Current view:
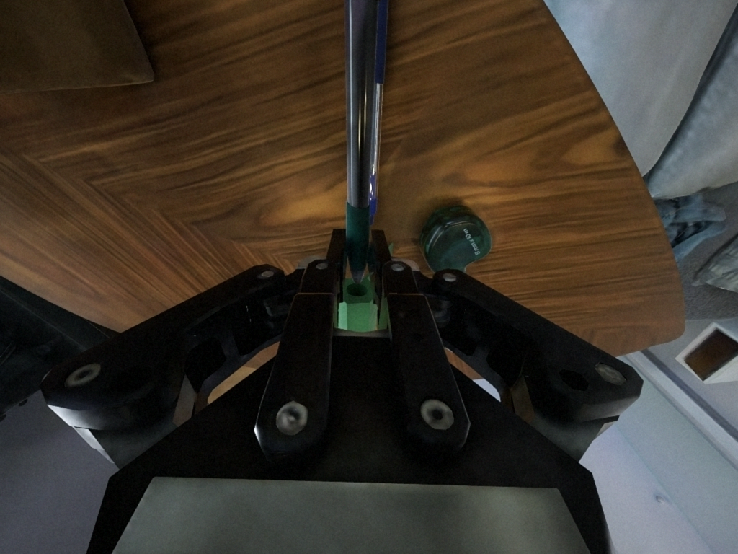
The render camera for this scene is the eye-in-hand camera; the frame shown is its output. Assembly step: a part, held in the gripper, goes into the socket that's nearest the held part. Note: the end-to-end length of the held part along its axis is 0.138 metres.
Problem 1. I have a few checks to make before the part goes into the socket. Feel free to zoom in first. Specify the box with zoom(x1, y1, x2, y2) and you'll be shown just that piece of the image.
zoom(280, 210, 400, 330)
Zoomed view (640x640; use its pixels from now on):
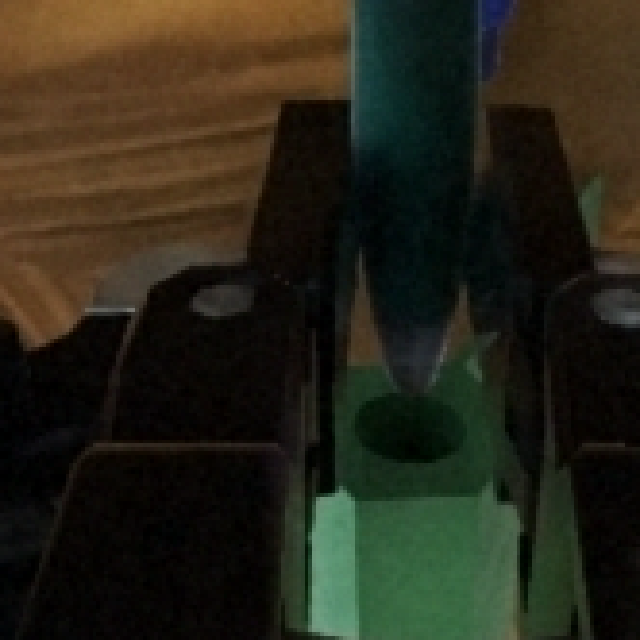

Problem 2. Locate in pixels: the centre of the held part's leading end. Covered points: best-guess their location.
(410, 389)

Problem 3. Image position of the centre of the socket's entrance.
(409, 427)

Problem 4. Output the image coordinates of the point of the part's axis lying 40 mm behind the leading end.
(418, 81)

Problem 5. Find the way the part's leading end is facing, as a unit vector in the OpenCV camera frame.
[-0.05, 0.69, 0.72]

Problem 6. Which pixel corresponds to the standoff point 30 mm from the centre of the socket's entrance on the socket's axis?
(411, 209)

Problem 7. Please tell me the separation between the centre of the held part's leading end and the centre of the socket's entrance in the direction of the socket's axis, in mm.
9.8 mm

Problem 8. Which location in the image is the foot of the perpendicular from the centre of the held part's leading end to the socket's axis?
(410, 362)

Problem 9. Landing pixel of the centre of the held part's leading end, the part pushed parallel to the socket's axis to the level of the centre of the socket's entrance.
(410, 454)

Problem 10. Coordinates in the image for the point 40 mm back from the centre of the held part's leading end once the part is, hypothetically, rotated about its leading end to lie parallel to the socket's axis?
(412, 52)

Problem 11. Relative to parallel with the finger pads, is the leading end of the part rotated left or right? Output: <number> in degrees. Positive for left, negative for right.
-1

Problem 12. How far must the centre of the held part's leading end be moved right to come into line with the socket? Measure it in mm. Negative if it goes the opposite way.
-0.1

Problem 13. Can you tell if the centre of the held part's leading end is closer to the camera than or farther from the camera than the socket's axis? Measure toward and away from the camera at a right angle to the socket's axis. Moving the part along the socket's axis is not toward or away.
closer

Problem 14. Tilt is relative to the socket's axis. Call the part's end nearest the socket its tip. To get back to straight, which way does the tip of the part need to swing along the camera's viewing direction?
Toward the camera

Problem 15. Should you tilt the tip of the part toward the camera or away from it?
toward
